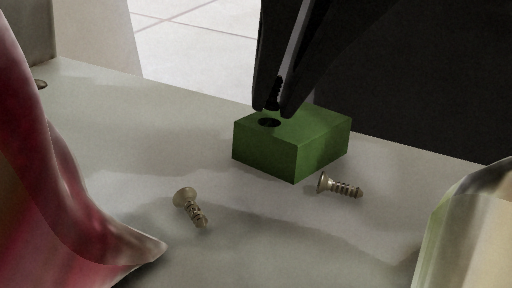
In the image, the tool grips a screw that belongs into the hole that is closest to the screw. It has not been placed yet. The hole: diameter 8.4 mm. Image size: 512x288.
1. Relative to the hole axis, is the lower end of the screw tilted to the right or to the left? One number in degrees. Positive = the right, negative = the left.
-13

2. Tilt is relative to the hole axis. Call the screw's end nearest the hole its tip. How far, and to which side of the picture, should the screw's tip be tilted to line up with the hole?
13° to the right
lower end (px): (268, 106)
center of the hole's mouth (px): (269, 122)
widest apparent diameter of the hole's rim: 24 px
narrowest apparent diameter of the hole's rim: 10 px
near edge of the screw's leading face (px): (268, 111)
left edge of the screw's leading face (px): (258, 103)
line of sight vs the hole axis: 66°
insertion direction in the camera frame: [-0.07, 0.90, 0.43]
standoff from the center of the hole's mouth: 6.0 mm
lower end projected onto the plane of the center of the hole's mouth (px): (267, 121)
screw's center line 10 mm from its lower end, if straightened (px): (271, 79)
